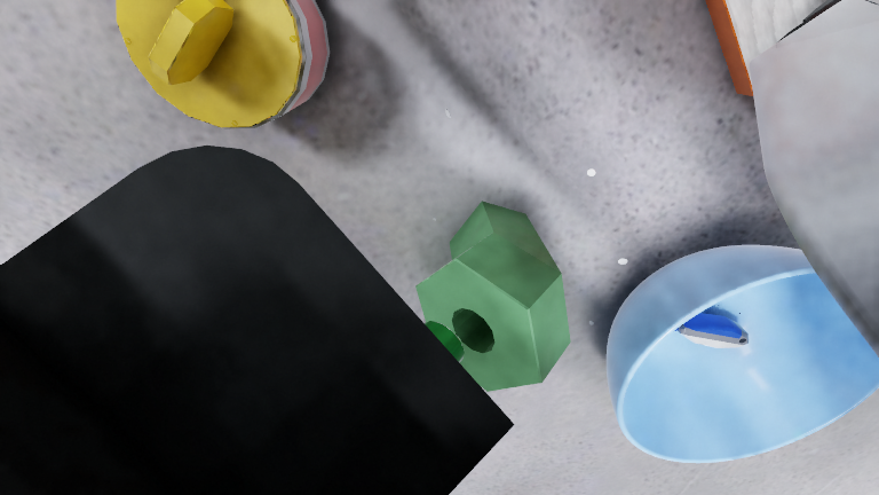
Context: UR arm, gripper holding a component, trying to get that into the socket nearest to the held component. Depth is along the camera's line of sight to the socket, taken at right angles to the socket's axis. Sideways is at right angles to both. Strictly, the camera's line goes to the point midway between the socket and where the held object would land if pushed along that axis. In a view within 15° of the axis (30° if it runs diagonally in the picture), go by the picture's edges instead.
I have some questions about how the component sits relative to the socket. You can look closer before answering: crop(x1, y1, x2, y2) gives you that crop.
crop(340, 230, 520, 410)
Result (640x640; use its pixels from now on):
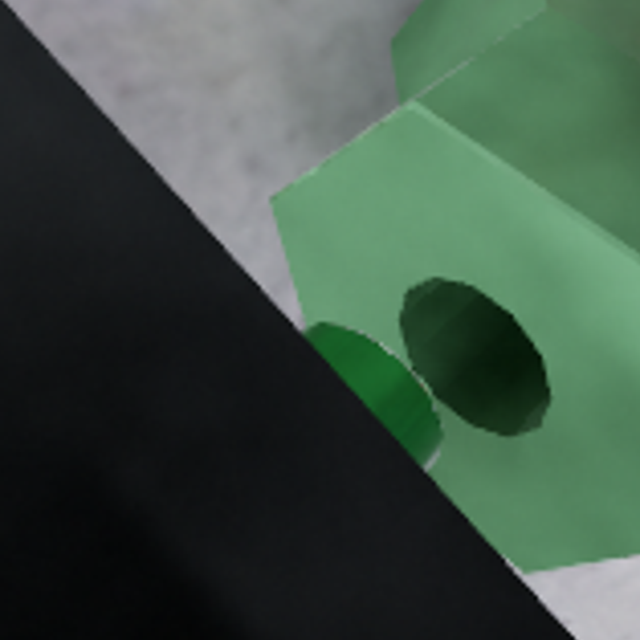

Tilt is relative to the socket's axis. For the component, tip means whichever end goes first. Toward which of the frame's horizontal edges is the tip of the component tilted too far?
Toward the top edge

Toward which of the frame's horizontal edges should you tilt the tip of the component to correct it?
Toward the bottom edge

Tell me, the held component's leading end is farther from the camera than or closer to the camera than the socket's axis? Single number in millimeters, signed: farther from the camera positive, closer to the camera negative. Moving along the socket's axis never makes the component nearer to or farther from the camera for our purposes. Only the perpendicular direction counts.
-11

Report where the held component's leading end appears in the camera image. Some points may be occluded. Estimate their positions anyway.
(375, 385)

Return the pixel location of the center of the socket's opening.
(471, 358)

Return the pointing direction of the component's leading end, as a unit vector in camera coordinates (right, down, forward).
[0.60, -0.53, 0.60]

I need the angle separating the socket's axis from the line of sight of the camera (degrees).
53 degrees

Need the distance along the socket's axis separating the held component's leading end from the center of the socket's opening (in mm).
18 mm

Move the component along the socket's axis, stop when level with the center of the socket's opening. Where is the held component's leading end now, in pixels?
(488, 282)
